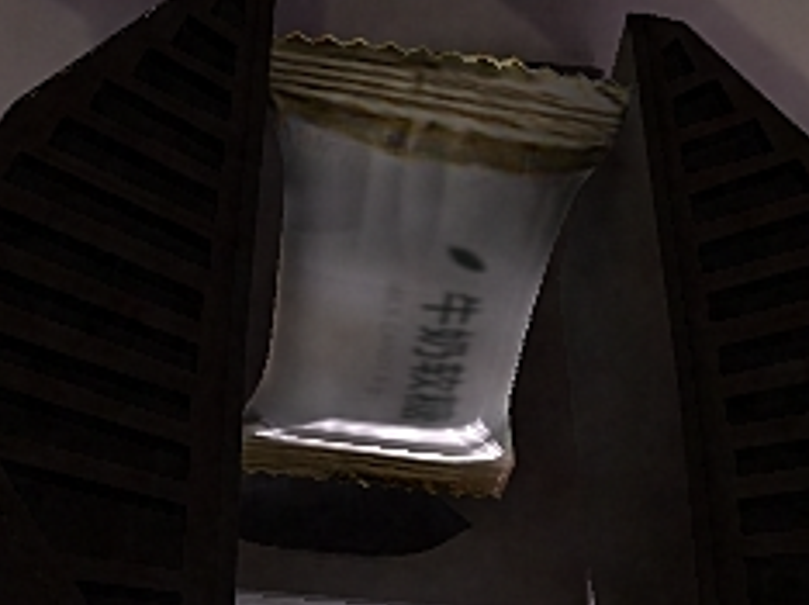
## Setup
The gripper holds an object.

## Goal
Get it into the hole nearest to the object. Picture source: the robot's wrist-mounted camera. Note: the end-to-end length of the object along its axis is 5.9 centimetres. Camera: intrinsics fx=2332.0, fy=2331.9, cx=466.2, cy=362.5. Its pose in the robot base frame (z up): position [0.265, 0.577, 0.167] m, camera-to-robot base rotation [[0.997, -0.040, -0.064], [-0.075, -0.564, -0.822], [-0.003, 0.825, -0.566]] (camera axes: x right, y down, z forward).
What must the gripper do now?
Tilt the object's tail end 4° to the left, pivoting on its leading end. Move the object 2.9 mm to the left and 1.9 mm nearer to the camera. Then guide it straight in.
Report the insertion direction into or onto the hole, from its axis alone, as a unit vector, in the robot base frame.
[-0.15, -0.99, 0.00]
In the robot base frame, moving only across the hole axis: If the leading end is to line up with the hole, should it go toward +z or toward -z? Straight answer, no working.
+z
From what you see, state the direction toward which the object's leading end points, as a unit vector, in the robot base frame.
[-0.21, -0.98, 0.01]
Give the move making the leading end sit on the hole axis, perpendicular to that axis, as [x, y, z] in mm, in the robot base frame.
[-2.9, 0.4, 1.8]
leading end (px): (364, 483)
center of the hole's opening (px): (331, 511)
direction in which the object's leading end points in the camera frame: [-0.14, 0.57, 0.81]
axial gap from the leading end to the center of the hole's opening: 2.1 mm
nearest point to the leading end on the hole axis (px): (331, 499)
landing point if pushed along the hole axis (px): (363, 495)
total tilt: 4°
